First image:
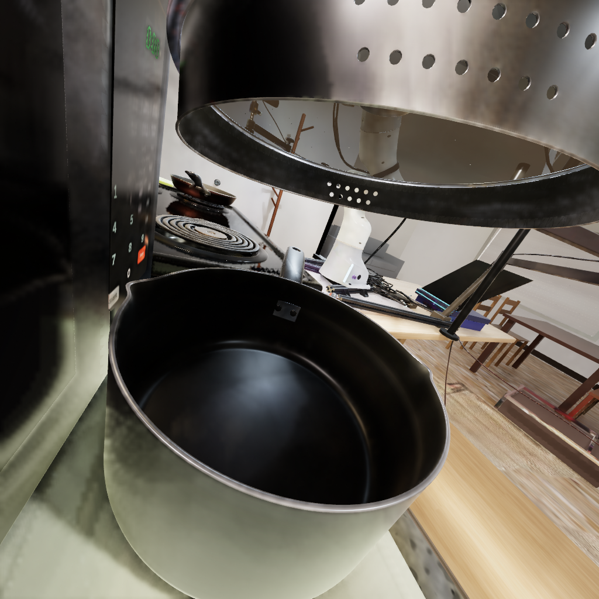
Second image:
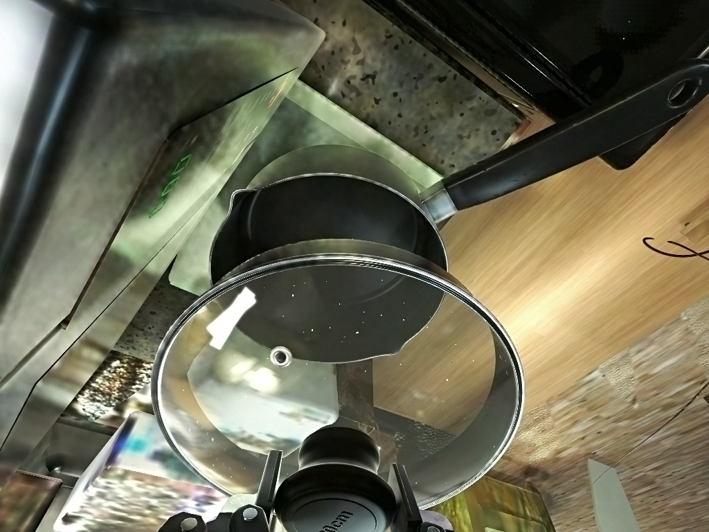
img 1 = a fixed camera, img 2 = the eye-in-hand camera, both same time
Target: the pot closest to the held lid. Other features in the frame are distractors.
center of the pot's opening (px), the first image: [297, 330]
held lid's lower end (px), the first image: [363, 194]
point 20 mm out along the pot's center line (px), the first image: [307, 306]
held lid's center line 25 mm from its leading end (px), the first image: [376, 146]
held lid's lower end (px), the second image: [341, 380]
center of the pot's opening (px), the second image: [331, 286]
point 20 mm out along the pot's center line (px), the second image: [329, 301]
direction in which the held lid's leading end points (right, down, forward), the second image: [0.00, -0.44, 0.90]
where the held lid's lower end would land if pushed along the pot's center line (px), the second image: [344, 287]
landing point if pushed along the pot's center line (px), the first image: [307, 327]
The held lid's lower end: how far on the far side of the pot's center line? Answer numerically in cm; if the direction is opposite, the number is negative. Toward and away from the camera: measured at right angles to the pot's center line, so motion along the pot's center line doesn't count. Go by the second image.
0.0
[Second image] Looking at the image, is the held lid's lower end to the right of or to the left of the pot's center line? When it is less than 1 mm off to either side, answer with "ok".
right
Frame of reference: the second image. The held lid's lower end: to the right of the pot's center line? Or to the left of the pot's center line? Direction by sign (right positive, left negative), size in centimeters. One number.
1.2
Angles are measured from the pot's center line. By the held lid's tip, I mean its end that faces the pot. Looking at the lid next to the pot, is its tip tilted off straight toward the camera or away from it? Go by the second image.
Its tip is tilted off away from the camera.
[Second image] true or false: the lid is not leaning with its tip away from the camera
false
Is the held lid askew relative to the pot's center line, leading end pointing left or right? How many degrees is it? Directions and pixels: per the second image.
right, 0.6°
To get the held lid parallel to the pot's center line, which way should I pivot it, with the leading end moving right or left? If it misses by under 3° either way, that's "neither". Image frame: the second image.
neither
